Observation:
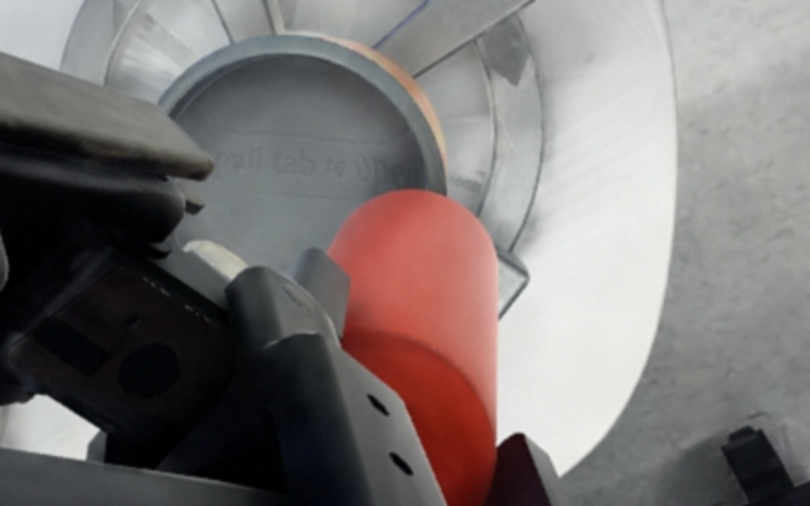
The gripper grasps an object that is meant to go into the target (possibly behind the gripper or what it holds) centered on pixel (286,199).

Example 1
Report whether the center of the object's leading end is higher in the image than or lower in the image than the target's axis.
lower

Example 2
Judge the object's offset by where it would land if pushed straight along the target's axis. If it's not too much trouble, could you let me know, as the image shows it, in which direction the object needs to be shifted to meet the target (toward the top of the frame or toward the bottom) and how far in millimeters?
Toward the top of the frame, 13 mm

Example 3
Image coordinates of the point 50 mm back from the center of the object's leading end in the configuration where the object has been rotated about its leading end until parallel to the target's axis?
x=403, y=339

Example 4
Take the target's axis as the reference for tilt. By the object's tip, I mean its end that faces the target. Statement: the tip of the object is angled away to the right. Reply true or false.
true

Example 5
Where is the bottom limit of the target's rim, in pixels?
x=287, y=336

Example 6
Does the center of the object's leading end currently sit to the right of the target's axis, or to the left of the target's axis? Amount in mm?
right, 27 mm

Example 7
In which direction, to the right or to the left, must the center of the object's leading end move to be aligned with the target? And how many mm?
left, 27 mm

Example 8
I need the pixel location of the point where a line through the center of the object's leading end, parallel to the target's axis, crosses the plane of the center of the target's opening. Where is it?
x=414, y=264

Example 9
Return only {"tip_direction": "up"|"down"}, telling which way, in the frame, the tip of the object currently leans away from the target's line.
{"tip_direction": "up"}

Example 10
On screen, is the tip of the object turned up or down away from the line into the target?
up

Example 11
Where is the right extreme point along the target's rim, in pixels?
x=429, y=202

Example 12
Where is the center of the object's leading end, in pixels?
x=413, y=270

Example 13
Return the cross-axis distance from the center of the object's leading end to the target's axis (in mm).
30 mm
